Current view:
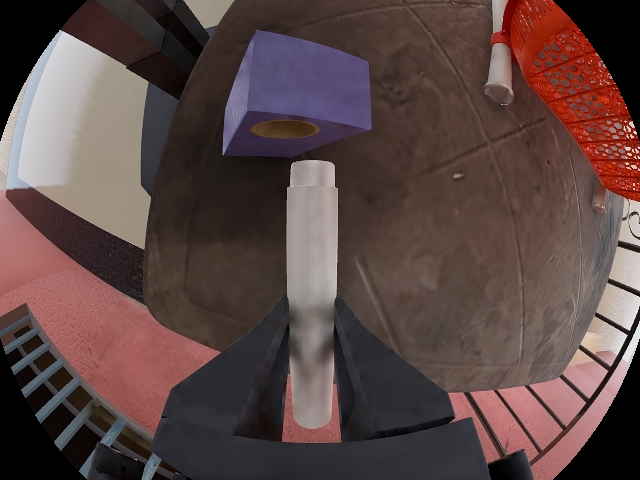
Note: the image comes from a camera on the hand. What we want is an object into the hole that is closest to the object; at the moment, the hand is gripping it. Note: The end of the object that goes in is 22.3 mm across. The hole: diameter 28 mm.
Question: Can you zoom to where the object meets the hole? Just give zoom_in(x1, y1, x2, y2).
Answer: zoom_in(170, 60, 440, 330)
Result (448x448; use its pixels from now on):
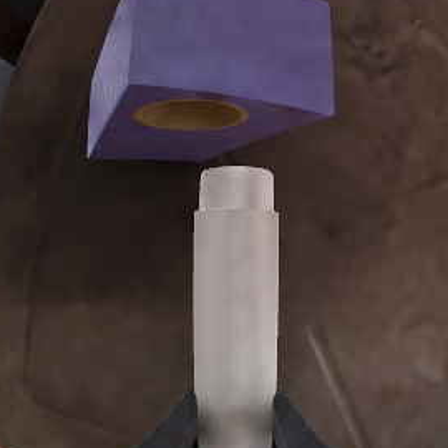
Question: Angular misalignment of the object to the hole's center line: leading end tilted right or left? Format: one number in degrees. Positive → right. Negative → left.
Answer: 1
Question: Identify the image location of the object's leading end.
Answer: (237, 172)
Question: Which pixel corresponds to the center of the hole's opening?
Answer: (190, 116)
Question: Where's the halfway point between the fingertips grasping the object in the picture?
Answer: (235, 402)
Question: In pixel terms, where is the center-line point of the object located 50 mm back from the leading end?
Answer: (235, 358)
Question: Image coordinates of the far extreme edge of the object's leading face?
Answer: (234, 178)
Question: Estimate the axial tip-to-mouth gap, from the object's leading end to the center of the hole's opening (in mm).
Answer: 15.7 mm
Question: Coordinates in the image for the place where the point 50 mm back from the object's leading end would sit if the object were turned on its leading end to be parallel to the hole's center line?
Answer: (236, 356)
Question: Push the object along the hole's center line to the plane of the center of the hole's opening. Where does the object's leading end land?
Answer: (237, 116)
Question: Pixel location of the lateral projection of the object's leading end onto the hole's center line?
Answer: (189, 173)
